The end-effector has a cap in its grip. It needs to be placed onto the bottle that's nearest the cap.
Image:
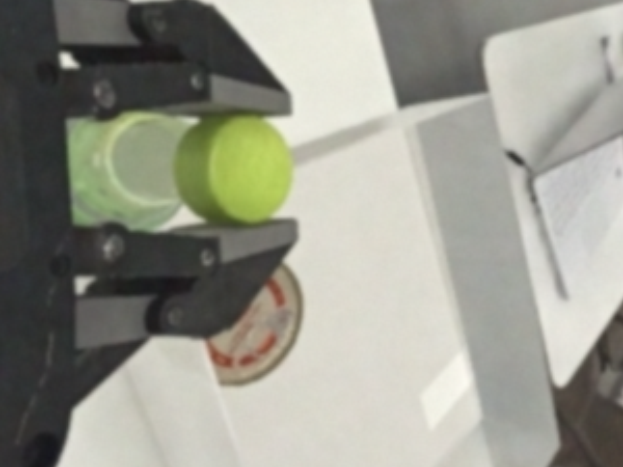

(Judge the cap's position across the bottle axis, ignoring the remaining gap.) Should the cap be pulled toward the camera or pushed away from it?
pushed
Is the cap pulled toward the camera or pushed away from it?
pulled
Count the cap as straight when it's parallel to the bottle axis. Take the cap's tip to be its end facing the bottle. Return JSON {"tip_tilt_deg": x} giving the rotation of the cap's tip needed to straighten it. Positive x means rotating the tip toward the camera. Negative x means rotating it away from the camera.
{"tip_tilt_deg": -10}
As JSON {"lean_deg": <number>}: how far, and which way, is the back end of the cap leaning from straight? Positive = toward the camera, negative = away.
{"lean_deg": -10}
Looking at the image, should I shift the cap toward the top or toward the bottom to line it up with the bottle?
Shift it toward the top of the image.
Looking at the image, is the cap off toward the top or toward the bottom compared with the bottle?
It's off toward the bottom of the image.
